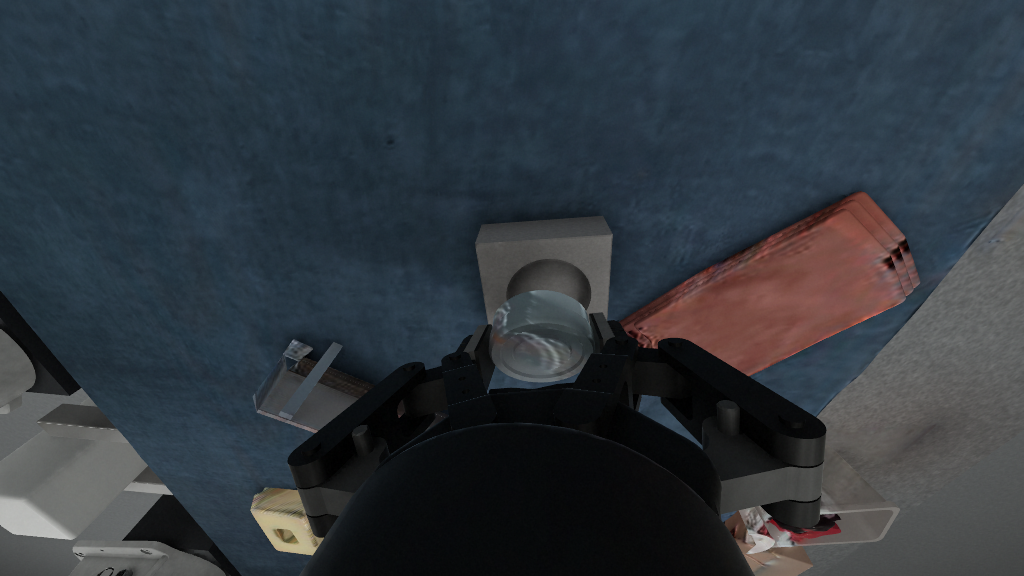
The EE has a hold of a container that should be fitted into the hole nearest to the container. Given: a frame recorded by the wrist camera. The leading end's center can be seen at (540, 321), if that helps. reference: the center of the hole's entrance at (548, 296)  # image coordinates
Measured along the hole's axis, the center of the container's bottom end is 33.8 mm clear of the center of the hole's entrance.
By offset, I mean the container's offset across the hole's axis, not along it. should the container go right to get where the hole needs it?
yes
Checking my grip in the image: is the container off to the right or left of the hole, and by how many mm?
Left, 6 mm
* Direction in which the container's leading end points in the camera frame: [0.02, -0.69, 0.72]
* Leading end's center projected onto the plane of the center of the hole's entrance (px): (538, 289)
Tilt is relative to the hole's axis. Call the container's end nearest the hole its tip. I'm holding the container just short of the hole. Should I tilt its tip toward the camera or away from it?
Away from the camera.
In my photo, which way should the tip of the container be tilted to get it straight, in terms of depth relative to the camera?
Away from the camera
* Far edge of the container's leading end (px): (542, 349)
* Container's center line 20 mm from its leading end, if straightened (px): (540, 346)
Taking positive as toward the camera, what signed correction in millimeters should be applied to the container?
-6 mm
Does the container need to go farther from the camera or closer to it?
Farther from the camera, by 6 mm.
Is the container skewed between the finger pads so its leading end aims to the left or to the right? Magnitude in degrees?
0°
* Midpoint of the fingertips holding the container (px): (541, 338)
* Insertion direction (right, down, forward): [0.05, -0.52, 0.85]
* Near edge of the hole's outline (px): (546, 258)
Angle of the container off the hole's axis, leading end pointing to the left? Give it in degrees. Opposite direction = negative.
1
